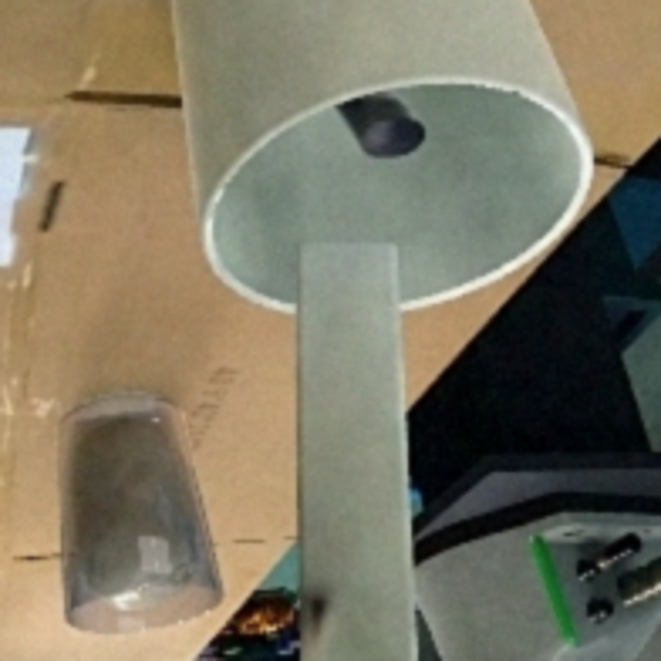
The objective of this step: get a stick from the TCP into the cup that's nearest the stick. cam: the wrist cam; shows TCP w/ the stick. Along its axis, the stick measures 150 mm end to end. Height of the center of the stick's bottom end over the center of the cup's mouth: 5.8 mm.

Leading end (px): [346, 246]
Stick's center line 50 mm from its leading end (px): [349, 476]
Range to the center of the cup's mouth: 20.7 cm
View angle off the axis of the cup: 55°
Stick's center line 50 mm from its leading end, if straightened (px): [398, 470]
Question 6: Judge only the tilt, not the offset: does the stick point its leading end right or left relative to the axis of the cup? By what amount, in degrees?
Right, 10°
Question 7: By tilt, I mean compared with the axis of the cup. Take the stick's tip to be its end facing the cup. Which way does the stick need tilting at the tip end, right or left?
Left
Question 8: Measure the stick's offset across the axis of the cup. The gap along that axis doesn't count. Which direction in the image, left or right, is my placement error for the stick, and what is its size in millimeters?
Left, 13 mm
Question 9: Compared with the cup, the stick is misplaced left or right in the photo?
Left
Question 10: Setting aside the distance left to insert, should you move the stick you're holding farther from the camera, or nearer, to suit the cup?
Farther
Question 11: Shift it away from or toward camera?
Away
